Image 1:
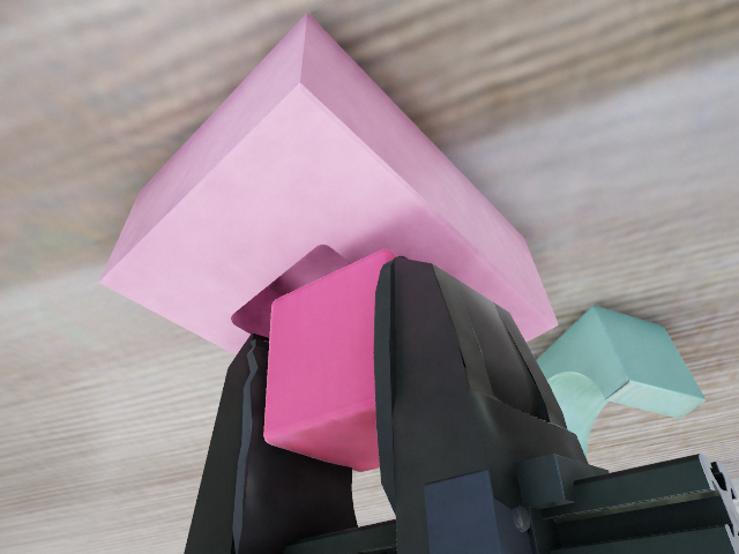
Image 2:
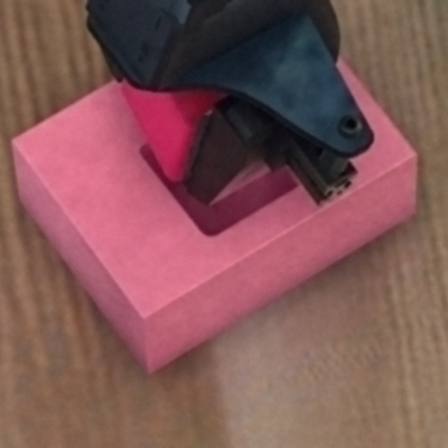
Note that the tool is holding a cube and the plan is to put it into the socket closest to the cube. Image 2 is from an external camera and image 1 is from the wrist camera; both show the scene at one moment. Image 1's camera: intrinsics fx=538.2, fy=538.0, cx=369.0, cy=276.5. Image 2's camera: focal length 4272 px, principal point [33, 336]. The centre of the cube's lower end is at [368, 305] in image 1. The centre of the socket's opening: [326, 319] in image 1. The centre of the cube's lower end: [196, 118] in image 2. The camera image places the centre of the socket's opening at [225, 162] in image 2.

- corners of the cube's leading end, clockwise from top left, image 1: [265, 299], [387, 243], [464, 310], [354, 350]
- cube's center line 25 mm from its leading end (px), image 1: [375, 421]
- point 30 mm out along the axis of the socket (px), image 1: [325, 440]
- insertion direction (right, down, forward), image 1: [-0.05, -0.69, 0.72]
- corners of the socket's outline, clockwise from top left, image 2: [136, 149], [245, 84], [315, 175], [206, 241]
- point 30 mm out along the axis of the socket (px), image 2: [223, 104]
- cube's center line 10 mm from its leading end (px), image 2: [203, 99]
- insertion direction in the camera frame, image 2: [0.06, 0.44, 0.90]
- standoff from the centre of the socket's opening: 4 mm
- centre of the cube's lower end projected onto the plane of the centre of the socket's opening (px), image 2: [196, 126]
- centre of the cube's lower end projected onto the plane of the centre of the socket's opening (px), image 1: [367, 290]

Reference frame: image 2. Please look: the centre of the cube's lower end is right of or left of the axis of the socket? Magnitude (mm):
left, 7 mm

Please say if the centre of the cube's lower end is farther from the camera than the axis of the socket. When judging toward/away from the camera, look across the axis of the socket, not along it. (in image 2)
yes

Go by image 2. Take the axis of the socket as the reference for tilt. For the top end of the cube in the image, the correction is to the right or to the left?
left

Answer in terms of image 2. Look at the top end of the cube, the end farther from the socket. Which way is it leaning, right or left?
Right

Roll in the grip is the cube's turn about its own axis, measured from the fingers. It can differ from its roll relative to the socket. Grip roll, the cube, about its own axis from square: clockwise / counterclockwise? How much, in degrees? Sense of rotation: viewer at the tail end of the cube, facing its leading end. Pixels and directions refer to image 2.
clockwise, 10°

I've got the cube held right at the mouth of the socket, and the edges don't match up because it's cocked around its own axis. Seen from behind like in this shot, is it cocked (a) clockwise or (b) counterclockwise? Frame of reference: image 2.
a

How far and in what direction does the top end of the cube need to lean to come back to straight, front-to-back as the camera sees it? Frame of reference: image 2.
2° away from the camera
